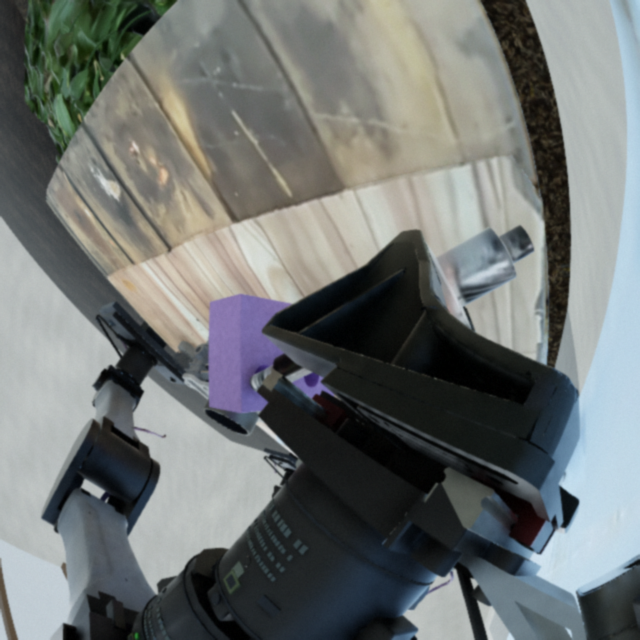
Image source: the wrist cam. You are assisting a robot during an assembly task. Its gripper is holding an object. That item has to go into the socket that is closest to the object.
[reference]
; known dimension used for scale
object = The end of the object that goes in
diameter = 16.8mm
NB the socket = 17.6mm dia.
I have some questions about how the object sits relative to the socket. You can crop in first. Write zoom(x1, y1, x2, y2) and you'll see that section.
zoom(210, 330, 310, 430)
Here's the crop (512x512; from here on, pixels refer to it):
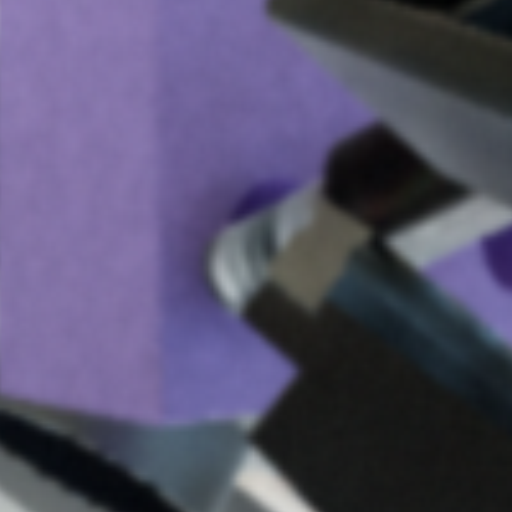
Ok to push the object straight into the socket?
No. Tilt the object's rear end 22 degrees toward the bottom of the picture and 5 degrees toward the viewer, pivoting on its leading end. Move the object 3.9 mm toward the top of the picture and 9.7 mm away from the viewer. Then slide it straight in.
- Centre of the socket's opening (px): (280, 246)
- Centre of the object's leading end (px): (235, 275)
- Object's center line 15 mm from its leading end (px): (322, 231)
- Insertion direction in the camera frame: [-0.78, 0.10, 0.61]
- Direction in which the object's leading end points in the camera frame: [-0.78, 0.45, 0.43]
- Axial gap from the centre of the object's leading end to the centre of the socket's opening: 2.8 mm
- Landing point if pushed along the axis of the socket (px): (221, 274)
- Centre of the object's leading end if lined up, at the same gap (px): (295, 247)
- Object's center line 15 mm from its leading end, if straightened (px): (319, 280)
